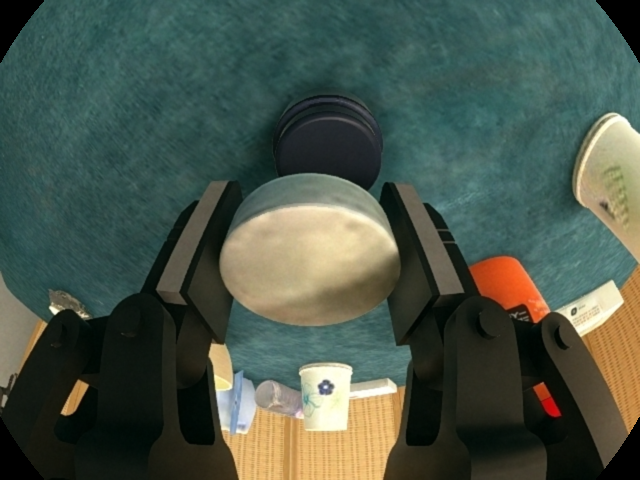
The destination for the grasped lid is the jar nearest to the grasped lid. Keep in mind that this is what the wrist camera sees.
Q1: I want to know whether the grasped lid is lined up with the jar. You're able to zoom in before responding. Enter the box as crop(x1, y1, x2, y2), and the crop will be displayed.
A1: crop(110, 50, 430, 370)
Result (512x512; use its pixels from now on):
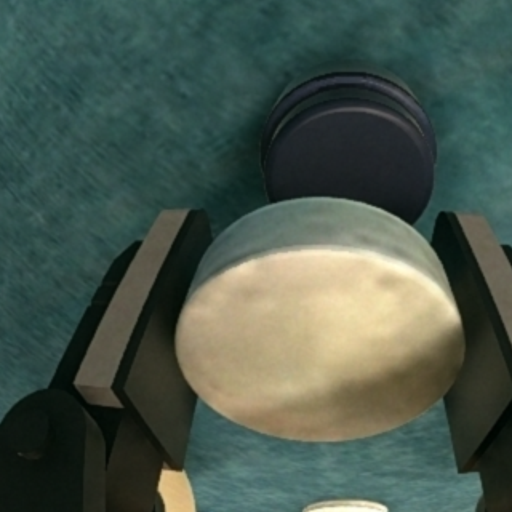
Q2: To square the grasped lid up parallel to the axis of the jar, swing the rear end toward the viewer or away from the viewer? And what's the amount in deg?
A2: Away, 3 degrees
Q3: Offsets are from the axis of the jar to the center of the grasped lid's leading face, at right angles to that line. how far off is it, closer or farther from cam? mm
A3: farther, 8 mm
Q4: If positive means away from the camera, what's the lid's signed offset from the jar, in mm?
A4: +8 mm
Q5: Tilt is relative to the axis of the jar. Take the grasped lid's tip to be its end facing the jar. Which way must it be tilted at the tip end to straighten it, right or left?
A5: right
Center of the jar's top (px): [349, 185]
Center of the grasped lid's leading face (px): [320, 310]
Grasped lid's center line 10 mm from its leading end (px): [319, 359]
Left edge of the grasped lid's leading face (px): [197, 310]
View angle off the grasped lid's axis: 43 degrees
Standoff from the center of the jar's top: 26 mm
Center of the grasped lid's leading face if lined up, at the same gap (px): [352, 271]
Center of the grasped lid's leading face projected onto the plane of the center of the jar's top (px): [325, 219]
